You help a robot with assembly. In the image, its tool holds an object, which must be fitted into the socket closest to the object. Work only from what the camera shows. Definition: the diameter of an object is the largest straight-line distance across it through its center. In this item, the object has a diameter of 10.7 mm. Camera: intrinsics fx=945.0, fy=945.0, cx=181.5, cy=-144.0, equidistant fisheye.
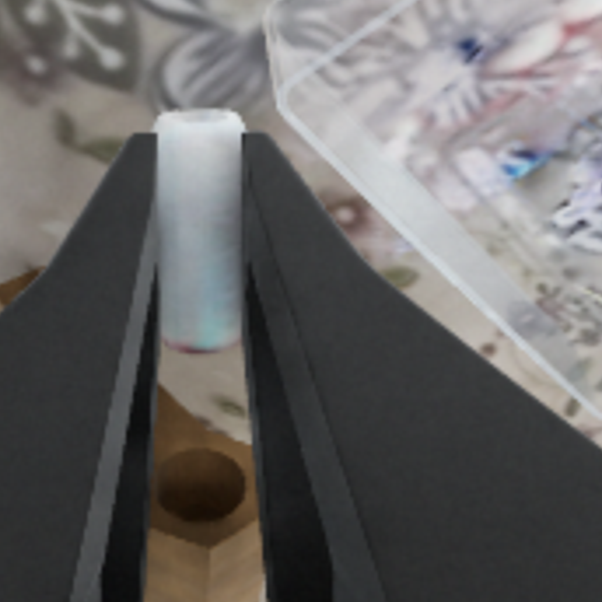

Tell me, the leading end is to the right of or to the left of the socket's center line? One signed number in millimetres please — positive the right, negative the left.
0
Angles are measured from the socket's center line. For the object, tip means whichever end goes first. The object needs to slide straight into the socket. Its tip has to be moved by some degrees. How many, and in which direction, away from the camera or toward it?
26.5 degrees, away from the camera.
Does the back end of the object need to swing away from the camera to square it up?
No
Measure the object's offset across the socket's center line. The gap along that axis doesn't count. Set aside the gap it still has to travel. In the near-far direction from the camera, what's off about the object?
It's too far from the camera.
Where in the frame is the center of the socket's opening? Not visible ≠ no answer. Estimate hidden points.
[199, 484]
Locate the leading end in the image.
[200, 339]
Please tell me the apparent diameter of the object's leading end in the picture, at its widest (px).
89 px
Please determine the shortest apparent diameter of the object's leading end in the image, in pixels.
35 px
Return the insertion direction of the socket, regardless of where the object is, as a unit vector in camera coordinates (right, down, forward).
[0.00, 0.93, 0.36]
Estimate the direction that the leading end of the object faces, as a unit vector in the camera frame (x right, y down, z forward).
[0.01, 1.00, -0.09]
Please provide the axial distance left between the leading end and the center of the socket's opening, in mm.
24 mm
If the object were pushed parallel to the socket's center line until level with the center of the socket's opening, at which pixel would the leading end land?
[197, 443]
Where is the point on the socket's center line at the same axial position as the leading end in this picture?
[203, 383]
